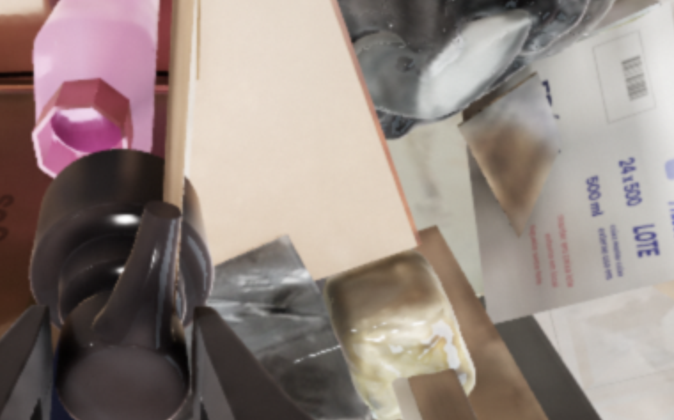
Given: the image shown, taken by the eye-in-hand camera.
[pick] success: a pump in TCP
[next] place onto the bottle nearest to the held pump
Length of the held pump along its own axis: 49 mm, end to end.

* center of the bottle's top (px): [80, 147]
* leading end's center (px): [120, 220]
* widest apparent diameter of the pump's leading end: 162 px
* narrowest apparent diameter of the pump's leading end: 136 px
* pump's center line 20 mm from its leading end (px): [121, 276]
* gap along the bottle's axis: 54 mm
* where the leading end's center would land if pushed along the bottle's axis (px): [135, 116]

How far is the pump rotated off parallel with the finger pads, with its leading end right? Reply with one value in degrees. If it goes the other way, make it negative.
-1.1

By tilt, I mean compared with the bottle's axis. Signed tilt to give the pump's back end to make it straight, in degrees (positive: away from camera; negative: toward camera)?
+2.2°

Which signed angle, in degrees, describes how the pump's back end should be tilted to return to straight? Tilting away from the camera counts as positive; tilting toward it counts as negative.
+2.2°

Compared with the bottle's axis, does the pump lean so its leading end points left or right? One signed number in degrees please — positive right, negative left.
-4.5

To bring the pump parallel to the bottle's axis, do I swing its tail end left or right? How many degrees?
4.5° left

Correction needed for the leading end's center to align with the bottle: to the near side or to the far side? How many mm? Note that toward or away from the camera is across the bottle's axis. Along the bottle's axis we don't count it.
14 mm to the far side

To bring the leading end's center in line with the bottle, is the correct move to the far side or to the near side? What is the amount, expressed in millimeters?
14 mm to the far side
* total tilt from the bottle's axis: 5.0°
